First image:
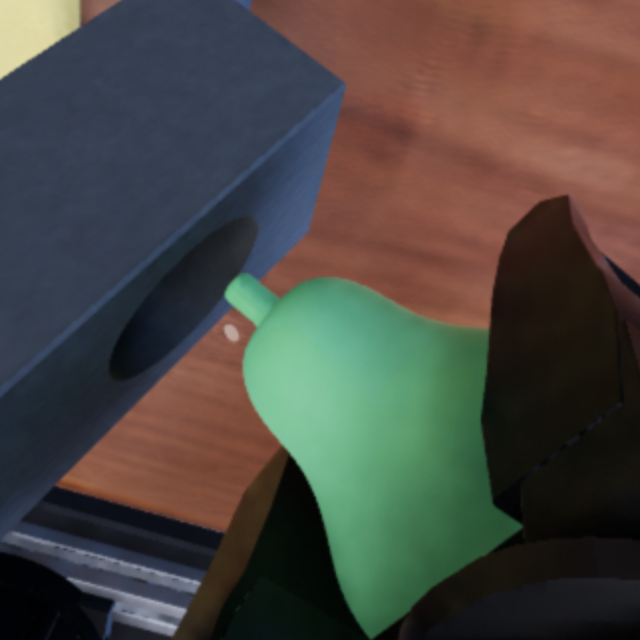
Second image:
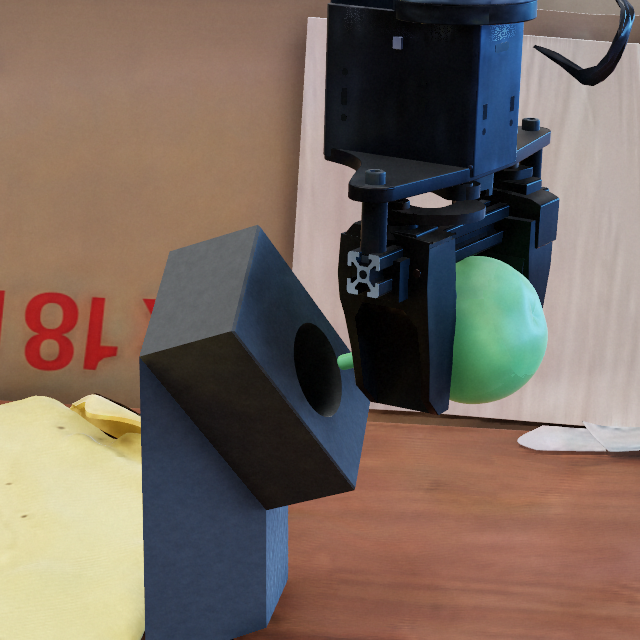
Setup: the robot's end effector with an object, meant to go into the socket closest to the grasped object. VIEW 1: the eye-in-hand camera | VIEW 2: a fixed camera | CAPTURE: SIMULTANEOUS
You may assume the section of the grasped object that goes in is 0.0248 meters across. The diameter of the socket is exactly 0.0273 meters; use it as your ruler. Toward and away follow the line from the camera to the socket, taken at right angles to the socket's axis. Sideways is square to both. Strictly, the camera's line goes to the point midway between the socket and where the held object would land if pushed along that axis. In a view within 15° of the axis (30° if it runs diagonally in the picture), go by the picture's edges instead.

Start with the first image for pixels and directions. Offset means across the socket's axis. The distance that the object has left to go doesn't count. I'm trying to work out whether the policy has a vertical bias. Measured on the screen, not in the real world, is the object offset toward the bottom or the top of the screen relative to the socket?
Top
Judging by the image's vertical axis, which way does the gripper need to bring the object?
Down
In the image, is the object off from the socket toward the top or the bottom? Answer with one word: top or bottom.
top
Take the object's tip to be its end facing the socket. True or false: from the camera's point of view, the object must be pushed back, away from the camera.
True
